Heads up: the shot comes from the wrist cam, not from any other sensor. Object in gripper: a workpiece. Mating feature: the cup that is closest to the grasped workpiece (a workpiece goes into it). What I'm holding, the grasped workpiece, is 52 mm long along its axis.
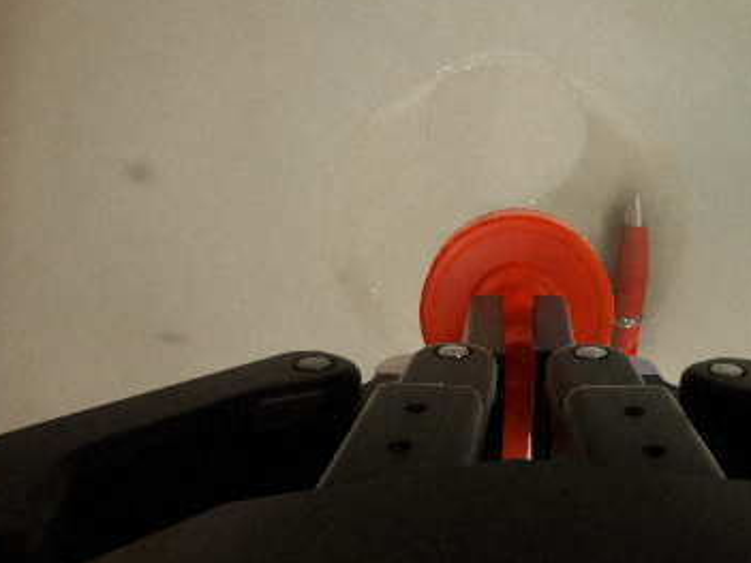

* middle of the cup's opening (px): [509, 236]
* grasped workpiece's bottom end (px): [516, 305]
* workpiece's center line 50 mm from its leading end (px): [518, 368]
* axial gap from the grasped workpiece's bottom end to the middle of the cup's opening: 23.3 mm
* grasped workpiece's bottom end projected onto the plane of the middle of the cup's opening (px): [513, 256]

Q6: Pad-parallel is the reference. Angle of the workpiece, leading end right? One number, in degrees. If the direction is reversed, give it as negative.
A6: -0.3

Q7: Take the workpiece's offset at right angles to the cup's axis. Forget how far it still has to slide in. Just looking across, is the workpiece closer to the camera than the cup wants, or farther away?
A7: farther away

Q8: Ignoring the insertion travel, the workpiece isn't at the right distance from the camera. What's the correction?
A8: Bring it closer to the camera.

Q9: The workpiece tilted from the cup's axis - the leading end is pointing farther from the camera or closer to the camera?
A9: farther

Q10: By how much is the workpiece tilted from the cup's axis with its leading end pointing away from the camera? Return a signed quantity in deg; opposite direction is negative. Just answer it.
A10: 19.3
